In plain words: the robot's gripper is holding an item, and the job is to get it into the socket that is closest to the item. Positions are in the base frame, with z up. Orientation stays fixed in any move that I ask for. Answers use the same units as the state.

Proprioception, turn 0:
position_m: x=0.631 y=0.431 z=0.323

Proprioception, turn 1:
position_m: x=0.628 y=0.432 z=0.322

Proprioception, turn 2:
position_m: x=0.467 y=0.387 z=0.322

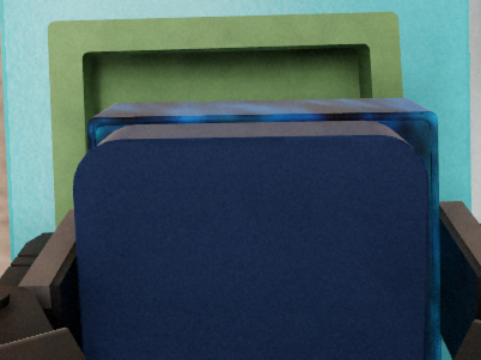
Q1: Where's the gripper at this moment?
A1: x=0.467 y=0.387 z=0.322
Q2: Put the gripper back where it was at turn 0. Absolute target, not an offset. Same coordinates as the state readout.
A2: x=0.631 y=0.431 z=0.323
